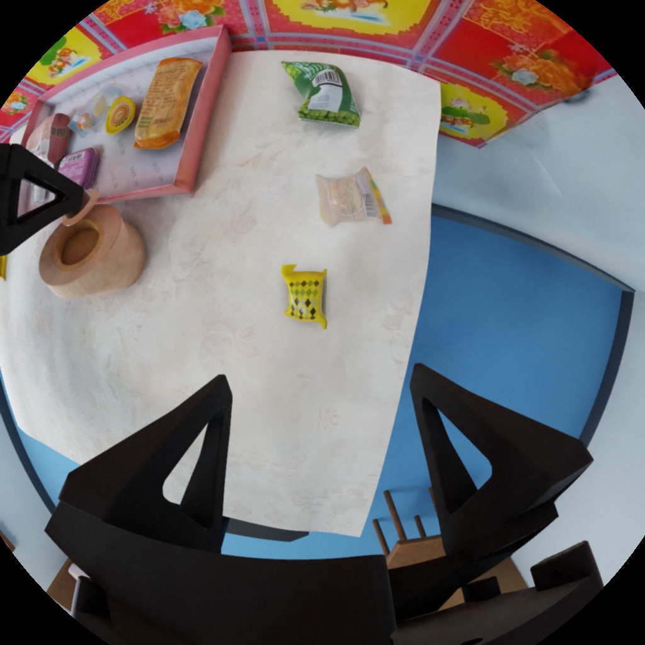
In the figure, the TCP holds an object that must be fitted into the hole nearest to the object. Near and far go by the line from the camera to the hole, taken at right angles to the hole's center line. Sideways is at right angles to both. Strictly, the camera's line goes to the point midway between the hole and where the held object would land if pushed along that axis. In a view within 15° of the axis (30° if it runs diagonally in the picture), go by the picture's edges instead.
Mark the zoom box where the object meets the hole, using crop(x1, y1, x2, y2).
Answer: crop(30, 140, 160, 270)
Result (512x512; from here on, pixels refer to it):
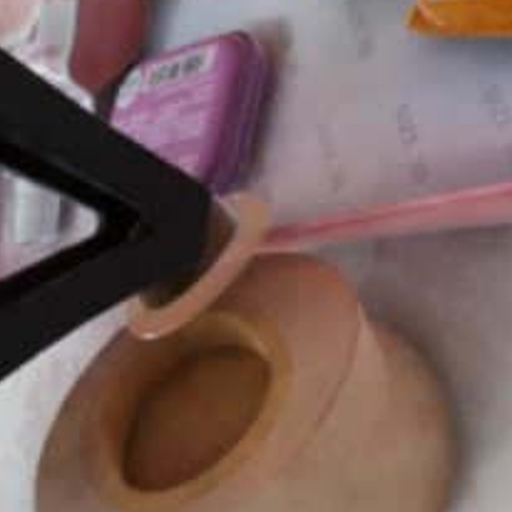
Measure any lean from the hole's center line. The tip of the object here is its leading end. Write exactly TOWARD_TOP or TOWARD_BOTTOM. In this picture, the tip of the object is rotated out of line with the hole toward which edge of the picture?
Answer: TOWARD_TOP
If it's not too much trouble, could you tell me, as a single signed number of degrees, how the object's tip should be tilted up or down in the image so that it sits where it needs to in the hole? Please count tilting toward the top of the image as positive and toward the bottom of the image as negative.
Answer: -8.9°
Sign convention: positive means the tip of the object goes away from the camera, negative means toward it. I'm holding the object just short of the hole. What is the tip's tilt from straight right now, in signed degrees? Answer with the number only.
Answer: -9.9
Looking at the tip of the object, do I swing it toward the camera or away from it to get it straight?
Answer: Away
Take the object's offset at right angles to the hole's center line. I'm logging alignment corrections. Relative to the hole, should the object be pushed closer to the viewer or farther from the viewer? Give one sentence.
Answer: It should be pushed closer to the viewer.
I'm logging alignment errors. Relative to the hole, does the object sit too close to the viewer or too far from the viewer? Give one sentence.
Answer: It sits too far from the viewer.
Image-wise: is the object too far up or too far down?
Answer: Too far up
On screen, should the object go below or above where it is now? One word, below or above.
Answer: below
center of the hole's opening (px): (183, 394)
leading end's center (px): (198, 261)
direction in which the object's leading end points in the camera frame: [0.00, 0.41, 0.91]
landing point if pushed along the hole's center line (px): (216, 295)
